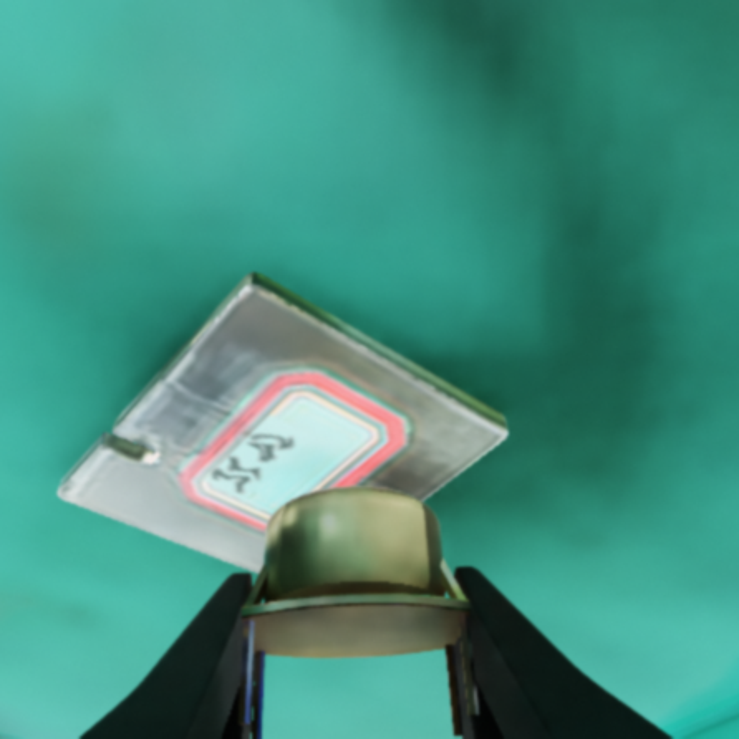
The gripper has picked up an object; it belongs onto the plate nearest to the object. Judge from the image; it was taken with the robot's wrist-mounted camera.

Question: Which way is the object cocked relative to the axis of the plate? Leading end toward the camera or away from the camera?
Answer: toward
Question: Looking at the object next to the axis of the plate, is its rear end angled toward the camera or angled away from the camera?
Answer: away
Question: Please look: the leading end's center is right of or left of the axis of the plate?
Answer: right
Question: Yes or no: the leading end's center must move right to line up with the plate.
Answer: no
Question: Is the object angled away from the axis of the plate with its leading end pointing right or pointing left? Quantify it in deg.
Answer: left, 2°
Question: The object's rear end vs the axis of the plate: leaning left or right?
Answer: right
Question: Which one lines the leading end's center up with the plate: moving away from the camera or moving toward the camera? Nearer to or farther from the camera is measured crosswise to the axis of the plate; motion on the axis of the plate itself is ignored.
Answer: away
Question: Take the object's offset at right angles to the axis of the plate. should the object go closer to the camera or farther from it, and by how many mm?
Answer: farther from the camera, 1.6 mm
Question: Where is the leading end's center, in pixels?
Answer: (352, 515)
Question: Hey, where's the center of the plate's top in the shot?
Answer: (275, 467)
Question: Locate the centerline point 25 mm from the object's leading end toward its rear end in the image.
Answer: (357, 692)
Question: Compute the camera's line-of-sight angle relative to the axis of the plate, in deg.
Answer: 51°
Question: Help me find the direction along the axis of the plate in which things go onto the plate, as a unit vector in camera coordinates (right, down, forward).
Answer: [-0.02, -0.65, 0.76]
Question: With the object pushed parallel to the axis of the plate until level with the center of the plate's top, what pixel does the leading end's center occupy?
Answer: (351, 463)
